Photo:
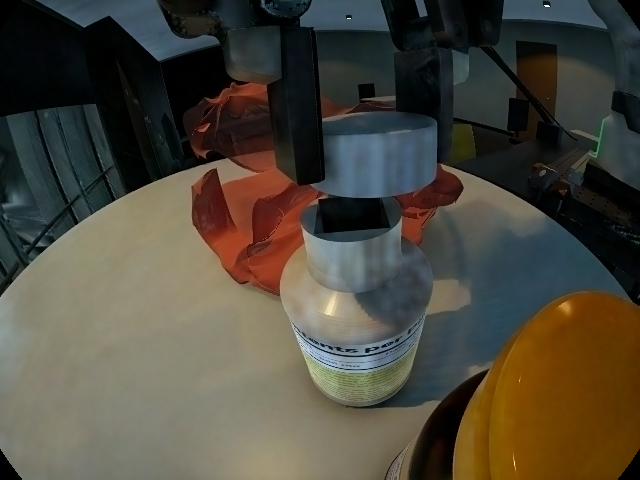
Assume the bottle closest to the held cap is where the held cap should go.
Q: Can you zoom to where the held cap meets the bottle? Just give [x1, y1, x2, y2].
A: [230, 40, 480, 290]
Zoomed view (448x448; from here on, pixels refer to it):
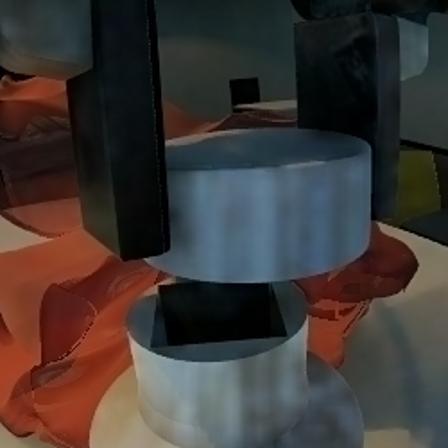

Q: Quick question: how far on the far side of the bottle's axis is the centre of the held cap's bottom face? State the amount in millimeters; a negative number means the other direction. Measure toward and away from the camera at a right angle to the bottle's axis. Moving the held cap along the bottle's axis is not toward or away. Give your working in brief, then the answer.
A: Leading end at (253, 233), bottle at (216, 307)
Gap along the axis ≈ 10.3 mm
Pushed straight on, it lands at (256, 285)
Its miss has a component of 19.3 px away from the camera
Scale that way ≈ 2.75 px/mm
Offset = 19.3 / 2.75 = 7.0 mm
Final answer: +7.0

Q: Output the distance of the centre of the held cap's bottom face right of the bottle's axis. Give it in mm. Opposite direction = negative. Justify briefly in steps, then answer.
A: Leading end at (253, 233), bottle at (216, 307)
Gap along the axis ≈ 10.3 mm
Pushed straight on, it lands at (256, 285)
Its miss has a component of 41.8 px right
Scale that way ≈ 5.7 px/mm
Offset = 41.8 / 5.7 = 7.3 mm
Final answer: +7.3

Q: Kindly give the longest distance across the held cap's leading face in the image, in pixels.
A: 230 px

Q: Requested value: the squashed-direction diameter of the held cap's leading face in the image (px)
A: 81 px

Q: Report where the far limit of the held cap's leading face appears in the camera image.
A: (247, 201)

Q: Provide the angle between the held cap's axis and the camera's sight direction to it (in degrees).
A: 70 degrees

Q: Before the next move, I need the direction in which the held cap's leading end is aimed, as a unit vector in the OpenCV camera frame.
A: [0.14, 0.82, 0.56]

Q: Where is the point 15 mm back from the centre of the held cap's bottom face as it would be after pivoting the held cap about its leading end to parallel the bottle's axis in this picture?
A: (247, 147)
